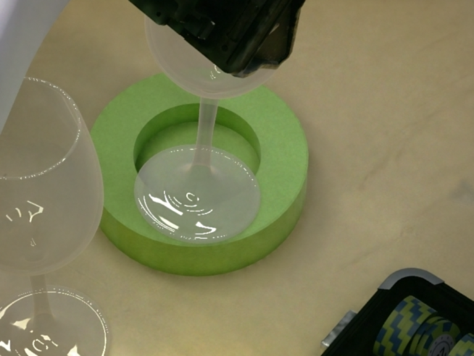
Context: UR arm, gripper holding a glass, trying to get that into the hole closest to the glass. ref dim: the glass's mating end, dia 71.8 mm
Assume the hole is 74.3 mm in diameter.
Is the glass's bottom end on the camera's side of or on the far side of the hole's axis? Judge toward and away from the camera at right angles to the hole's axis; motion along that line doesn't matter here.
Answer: Camera's side
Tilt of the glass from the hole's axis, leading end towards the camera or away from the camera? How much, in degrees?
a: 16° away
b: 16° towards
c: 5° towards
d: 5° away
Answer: c
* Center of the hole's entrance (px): (197, 153)
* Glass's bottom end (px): (197, 195)
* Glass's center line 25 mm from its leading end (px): (200, 166)
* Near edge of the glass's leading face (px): (198, 244)
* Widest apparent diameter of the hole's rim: 128 px
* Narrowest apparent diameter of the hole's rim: 102 px
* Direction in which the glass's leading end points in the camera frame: [-0.10, 0.65, 0.75]
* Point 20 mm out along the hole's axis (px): (196, 132)
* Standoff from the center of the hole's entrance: 5.2 mm
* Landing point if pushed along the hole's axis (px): (197, 200)
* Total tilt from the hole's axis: 7°
